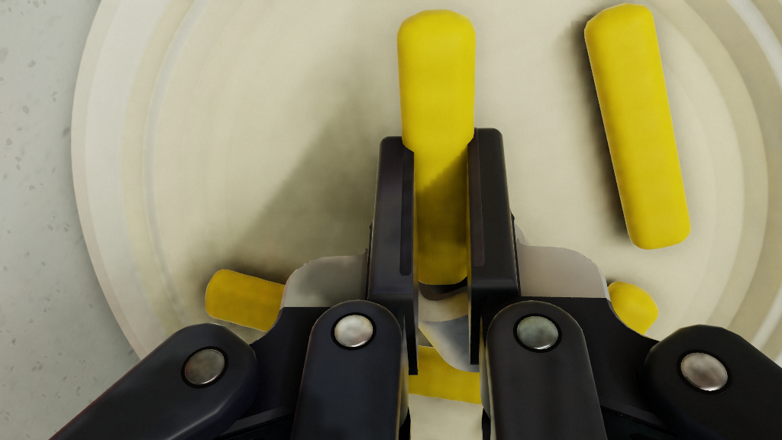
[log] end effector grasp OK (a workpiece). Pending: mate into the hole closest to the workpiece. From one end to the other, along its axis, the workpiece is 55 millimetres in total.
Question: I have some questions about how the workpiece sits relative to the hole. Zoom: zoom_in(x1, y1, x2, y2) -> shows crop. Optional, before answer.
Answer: zoom_in(220, 80, 580, 440)
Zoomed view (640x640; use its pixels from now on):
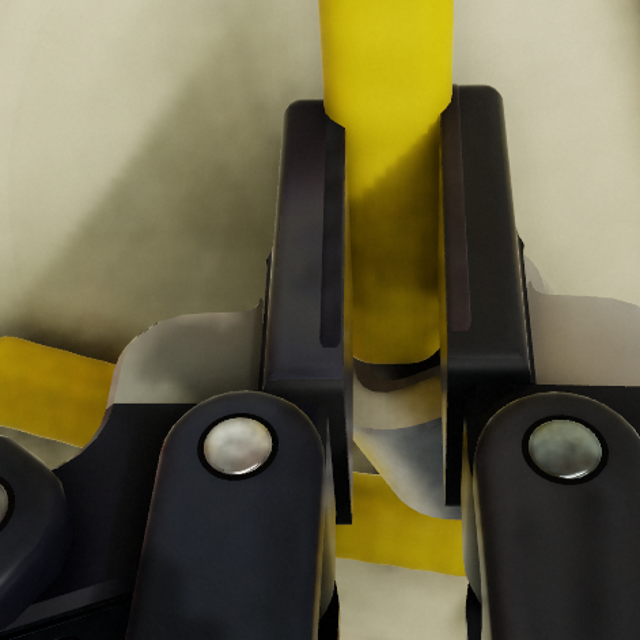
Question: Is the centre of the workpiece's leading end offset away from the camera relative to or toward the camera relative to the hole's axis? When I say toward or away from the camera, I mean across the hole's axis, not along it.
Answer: Toward
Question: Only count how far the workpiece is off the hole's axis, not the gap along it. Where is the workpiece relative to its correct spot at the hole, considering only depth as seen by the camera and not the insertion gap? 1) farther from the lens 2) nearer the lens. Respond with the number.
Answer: 2
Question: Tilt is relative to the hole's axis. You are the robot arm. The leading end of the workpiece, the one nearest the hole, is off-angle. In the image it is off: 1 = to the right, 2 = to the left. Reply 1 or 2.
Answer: 2
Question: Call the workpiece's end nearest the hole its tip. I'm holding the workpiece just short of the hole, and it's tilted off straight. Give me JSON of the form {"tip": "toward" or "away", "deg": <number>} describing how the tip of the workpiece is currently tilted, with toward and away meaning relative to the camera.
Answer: {"tip": "away", "deg": 11}
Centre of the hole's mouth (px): [428, 330]
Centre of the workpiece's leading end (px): [391, 348]
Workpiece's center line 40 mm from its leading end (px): [386, 35]
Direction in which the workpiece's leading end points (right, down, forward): [0.06, 0.80, 0.60]
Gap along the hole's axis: 2 mm
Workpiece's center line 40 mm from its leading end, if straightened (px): [200, 80]
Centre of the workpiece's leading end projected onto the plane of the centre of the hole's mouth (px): [398, 358]
